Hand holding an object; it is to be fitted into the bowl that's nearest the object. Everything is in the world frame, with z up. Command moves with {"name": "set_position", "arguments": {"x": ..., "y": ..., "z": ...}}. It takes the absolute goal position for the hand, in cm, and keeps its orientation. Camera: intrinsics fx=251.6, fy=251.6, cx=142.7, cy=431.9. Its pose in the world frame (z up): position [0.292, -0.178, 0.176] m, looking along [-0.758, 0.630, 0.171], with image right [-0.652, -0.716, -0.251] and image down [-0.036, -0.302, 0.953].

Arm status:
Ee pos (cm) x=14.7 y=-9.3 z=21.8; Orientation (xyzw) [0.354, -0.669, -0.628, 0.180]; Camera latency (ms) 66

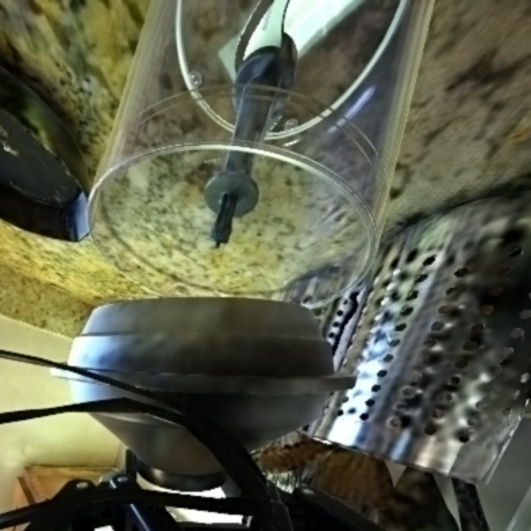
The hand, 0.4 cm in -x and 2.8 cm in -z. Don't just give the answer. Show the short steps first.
Now at x=14.7 y=-9.3 z=21.8
Move by x=-0.4 y=0.0 z=-2.8
x: 14.7 - 0.4 = 14.3
y: -9.3 + 0.0 = -9.3
z: 21.8 - 2.8 = 19.0
=> {"name": "set_position", "arguments": {"x": 14.3, "y": -9.3, "z": 19.0}}
